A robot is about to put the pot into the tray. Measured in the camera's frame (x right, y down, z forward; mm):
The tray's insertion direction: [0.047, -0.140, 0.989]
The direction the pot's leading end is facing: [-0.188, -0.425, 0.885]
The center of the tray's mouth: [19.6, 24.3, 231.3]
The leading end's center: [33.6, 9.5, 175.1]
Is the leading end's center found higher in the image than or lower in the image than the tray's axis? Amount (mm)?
Higher, 22.6 mm
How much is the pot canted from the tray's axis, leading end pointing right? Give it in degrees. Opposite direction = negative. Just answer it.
-13
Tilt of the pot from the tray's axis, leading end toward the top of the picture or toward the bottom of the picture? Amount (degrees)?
Up, 17°
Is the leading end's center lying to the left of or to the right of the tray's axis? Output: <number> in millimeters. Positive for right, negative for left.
16.5
